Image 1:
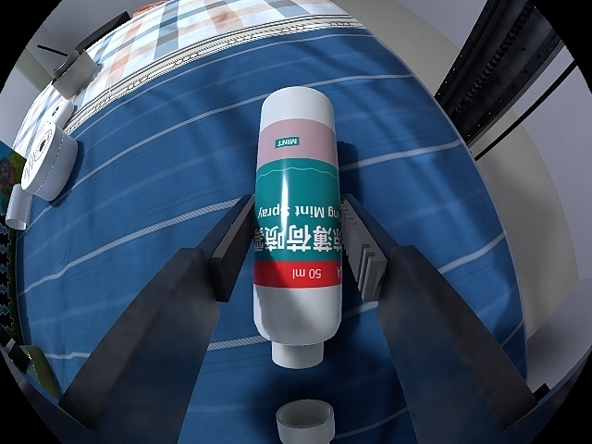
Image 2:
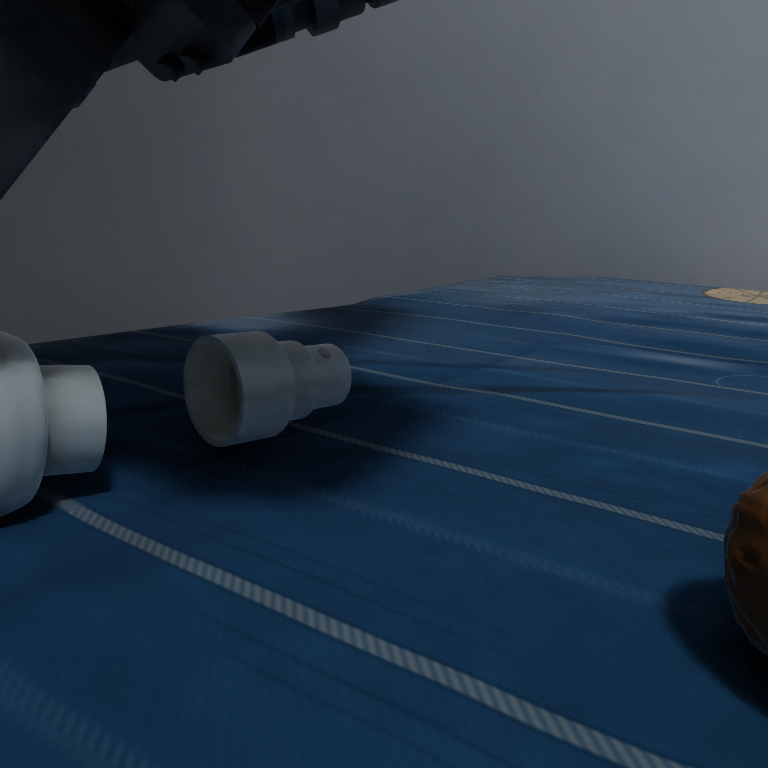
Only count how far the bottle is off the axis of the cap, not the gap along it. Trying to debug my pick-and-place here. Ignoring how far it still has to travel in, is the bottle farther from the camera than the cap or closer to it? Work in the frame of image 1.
Farther

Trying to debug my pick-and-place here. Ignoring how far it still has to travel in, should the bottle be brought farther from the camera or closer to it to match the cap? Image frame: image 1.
Closer

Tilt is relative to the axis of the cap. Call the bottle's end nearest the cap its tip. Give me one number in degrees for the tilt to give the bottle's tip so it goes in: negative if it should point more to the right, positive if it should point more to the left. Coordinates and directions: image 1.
-6°

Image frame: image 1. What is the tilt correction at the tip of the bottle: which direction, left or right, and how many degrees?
Right, 6°

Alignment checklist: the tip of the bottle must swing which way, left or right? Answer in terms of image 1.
right

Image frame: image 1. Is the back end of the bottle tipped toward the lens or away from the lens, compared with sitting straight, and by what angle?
Toward the lens, 5°

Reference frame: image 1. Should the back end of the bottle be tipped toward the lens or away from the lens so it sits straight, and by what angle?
Away from the lens, 5°
